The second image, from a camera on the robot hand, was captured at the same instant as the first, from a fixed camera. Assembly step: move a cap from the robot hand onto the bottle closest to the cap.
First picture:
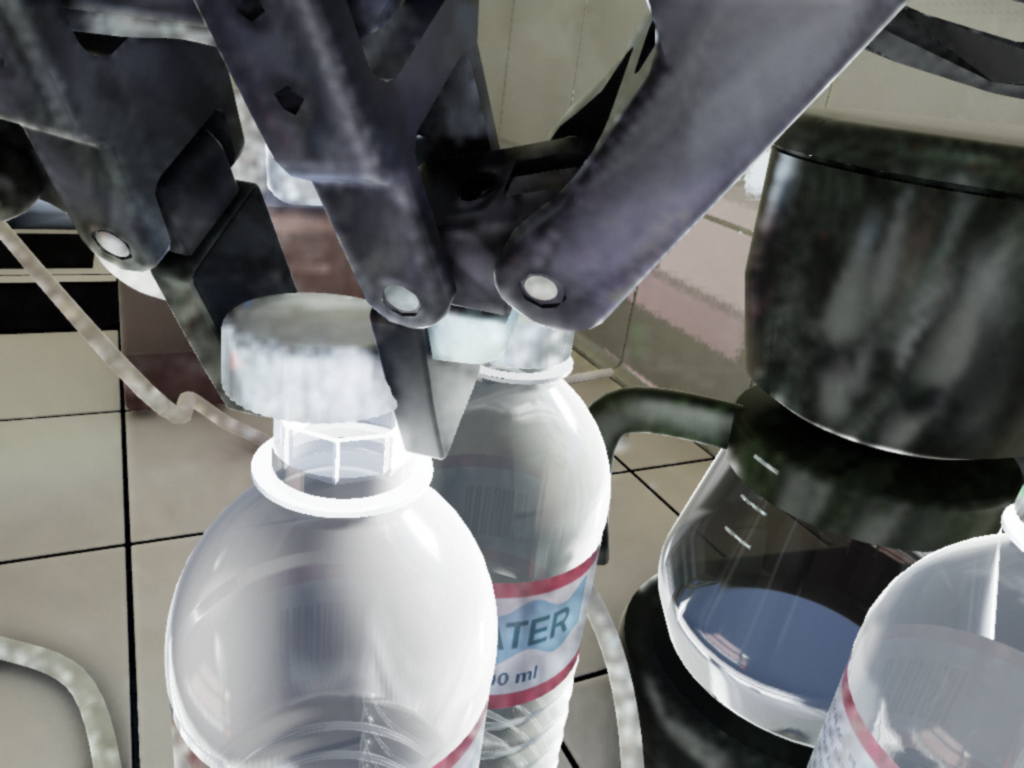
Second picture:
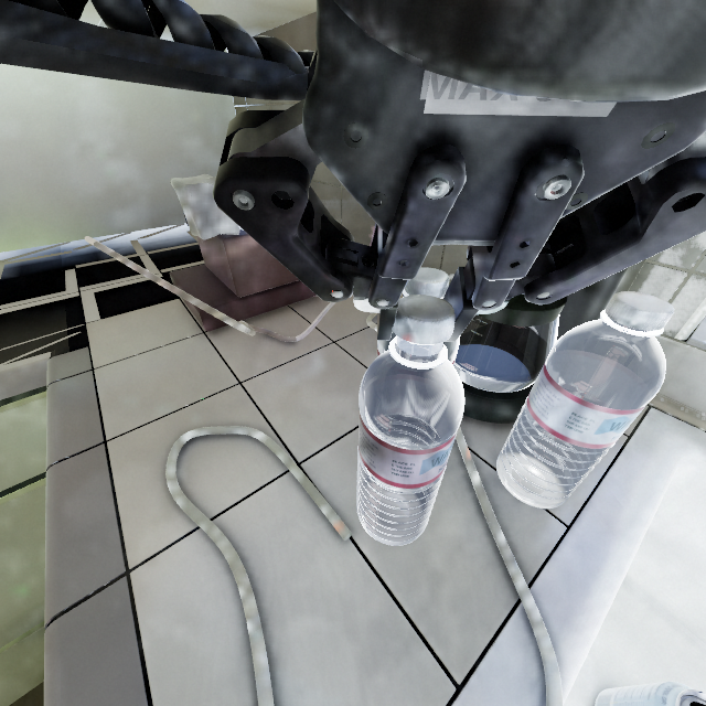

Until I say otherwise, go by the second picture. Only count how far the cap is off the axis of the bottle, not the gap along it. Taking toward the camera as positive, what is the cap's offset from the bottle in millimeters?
7.1 mm
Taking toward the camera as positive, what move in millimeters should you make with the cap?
-7.1 mm
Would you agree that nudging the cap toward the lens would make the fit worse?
Yes
